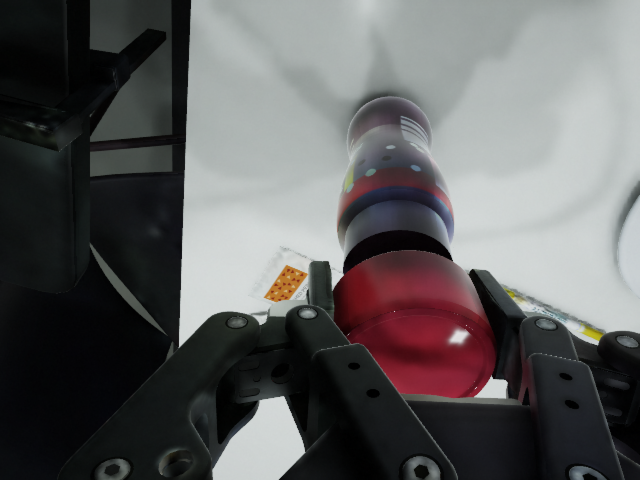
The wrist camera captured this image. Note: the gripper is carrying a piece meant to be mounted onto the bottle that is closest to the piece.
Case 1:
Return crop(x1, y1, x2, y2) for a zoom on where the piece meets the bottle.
crop(270, 210, 530, 470)
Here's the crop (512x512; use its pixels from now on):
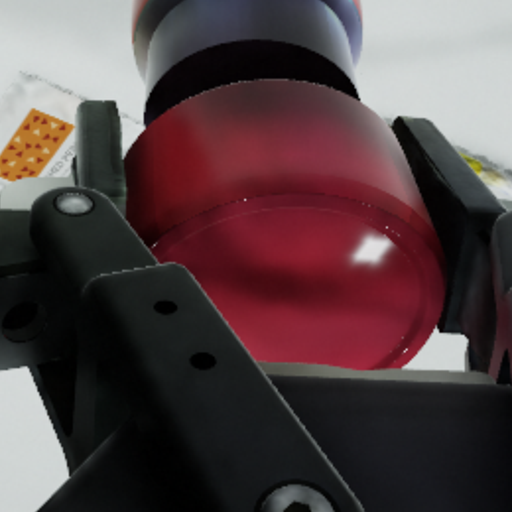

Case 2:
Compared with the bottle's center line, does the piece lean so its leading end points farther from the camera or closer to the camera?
Farther

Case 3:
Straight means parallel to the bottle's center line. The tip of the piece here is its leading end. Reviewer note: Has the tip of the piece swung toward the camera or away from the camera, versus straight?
The tip has swung 8° away from the camera.

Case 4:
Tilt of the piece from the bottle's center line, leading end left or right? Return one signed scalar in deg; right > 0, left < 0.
-3
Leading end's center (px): (257, 195)
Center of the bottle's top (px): (251, 123)
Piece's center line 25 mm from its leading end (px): (275, 303)
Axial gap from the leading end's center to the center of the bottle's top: 18.5 mm
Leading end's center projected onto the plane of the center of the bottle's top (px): (251, 122)
